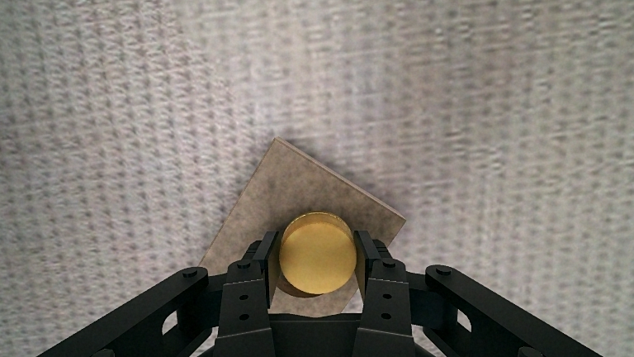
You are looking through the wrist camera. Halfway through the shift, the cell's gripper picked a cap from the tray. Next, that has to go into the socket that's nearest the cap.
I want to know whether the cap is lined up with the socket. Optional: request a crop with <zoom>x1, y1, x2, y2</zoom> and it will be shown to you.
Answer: <zoom>220, 130, 400, 310</zoom>
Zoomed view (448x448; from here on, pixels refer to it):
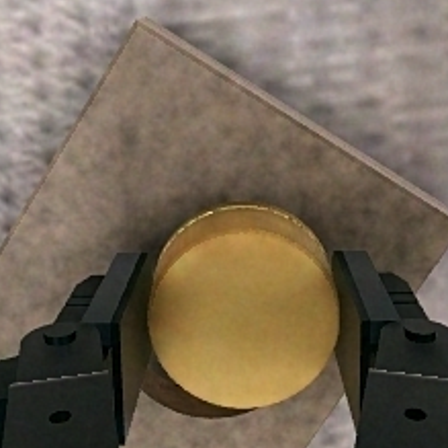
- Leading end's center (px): (243,286)
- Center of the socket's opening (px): (212,328)
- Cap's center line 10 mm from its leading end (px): (243,305)
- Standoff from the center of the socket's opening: 2.8 mm
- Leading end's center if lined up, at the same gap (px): (211,333)
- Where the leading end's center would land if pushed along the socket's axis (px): (242,281)
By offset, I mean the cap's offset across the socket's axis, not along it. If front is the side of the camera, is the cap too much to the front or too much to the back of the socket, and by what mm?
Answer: Too much to the front, 11.6 mm.
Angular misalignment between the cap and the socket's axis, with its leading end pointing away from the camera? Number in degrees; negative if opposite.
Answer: -1
